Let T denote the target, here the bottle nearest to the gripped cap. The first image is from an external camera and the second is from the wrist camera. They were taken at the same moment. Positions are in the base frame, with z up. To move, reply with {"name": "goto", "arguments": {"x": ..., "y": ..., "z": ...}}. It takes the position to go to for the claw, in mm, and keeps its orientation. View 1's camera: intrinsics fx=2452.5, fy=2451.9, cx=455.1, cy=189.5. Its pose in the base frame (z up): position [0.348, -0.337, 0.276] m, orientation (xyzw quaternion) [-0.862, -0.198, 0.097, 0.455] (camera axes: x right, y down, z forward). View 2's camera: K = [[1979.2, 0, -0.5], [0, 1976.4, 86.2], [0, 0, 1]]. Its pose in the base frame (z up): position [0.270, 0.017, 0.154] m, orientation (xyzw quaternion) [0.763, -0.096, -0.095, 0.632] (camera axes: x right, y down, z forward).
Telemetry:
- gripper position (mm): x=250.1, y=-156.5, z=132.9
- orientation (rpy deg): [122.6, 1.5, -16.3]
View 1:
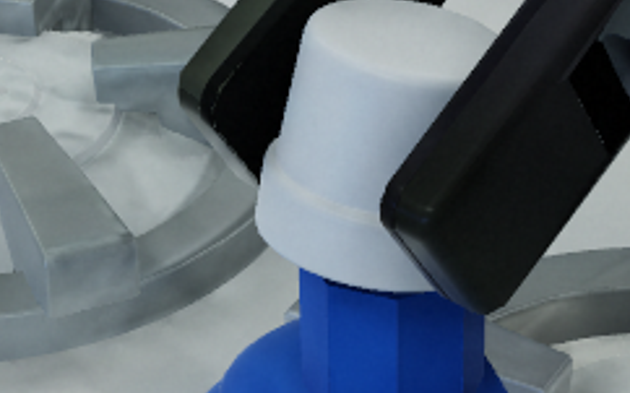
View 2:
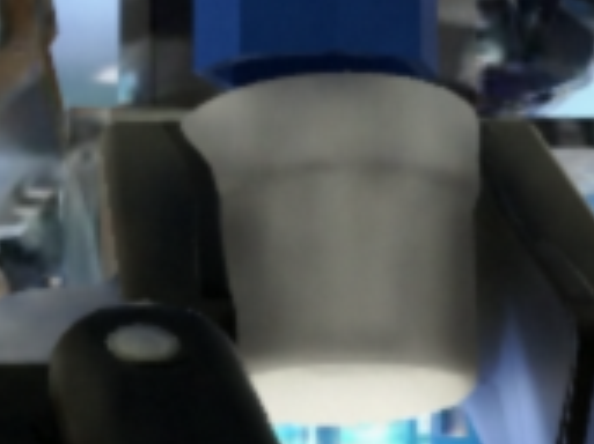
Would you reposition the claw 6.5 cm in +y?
{"name": "goto", "arguments": {"x": 250.1, "y": -91.5, "z": 132.9}}
